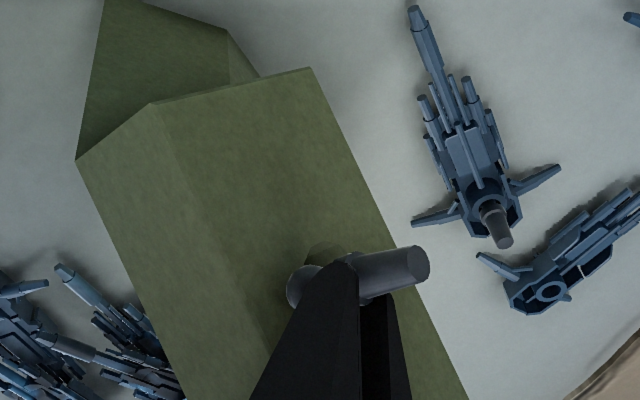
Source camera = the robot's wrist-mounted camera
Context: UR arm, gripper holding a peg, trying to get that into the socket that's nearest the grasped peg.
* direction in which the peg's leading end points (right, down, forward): [-0.71, 0.25, 0.66]
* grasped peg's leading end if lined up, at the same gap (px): (347, 275)
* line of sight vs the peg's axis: 45°
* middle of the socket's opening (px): (334, 280)
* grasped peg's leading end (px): (293, 294)

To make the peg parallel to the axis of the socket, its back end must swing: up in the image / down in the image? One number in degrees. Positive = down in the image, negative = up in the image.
-5

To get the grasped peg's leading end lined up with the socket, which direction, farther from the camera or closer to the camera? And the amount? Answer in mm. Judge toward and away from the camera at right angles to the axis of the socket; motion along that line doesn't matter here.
farther, 12.7 mm

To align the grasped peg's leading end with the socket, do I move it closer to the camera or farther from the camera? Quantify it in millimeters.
farther, 12.7 mm
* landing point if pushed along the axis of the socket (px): (280, 299)
